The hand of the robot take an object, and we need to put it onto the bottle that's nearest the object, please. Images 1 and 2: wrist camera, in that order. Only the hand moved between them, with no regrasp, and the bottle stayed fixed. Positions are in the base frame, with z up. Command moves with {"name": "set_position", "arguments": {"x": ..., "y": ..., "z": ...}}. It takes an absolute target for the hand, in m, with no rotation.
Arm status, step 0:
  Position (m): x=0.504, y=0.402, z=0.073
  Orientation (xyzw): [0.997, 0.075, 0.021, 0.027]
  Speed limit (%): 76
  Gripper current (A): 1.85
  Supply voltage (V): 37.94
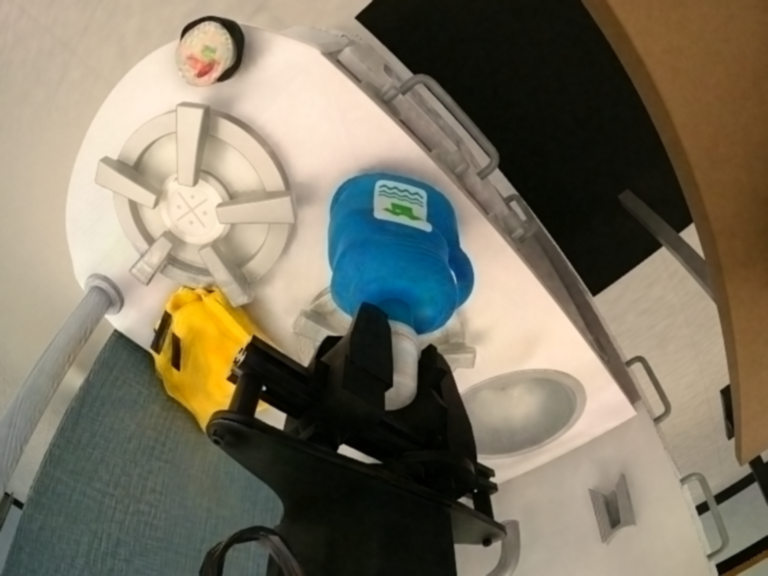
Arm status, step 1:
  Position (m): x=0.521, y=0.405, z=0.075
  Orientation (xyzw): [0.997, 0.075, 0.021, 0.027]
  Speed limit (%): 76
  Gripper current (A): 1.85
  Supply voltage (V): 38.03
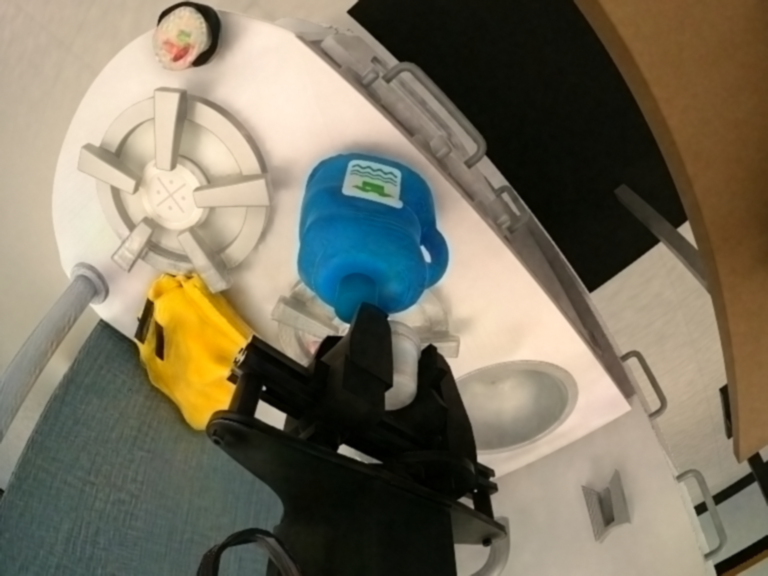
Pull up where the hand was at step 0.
x=0.504, y=0.402, z=0.073
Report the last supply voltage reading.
38.03 V
